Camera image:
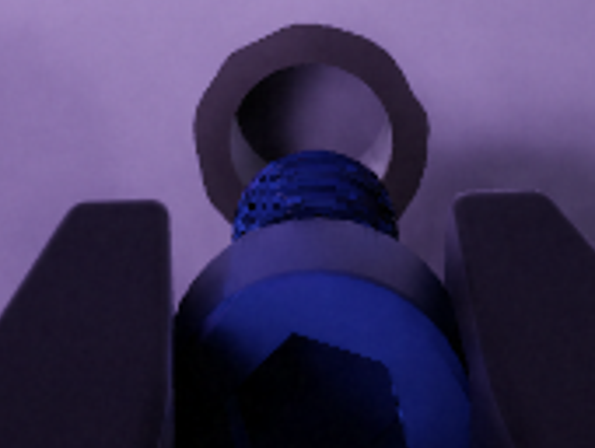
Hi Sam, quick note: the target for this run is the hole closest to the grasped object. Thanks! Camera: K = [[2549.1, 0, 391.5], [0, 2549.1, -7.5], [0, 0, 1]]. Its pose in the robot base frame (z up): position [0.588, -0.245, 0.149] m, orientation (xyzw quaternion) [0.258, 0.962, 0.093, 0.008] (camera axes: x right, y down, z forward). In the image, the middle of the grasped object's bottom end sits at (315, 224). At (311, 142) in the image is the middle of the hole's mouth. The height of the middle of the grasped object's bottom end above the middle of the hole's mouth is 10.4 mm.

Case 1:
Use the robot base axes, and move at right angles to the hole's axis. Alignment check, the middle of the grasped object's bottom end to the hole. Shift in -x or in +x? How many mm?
-x, 0.7 mm
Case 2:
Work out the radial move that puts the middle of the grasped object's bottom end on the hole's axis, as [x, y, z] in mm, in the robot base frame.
[-0.7, -1.5, 0.0]
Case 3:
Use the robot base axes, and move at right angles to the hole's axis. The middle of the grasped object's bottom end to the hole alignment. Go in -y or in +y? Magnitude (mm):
-y, 1.5 mm
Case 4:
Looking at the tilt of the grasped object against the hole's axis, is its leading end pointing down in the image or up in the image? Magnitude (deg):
Down, 1 degree
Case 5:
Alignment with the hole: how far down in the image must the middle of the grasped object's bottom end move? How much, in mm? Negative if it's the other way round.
-1.7
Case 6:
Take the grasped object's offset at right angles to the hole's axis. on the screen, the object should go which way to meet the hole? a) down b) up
b
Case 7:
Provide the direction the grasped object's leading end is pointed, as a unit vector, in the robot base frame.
[0.00, 0.01, -1.00]
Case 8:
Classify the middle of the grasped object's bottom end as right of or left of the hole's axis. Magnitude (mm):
Right, 0.2 mm
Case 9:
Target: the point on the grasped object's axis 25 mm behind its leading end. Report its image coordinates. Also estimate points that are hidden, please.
(315, 385)
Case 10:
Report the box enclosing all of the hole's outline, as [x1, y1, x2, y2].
[230, 63, 392, 221]
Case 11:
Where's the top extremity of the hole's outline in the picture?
(310, 62)
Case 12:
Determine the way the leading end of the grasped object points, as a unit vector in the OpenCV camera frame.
[-0.03, -0.17, 0.98]
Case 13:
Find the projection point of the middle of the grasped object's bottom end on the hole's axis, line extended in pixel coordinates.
(311, 192)
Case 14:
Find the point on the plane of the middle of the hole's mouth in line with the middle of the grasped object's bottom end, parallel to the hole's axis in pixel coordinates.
(314, 172)
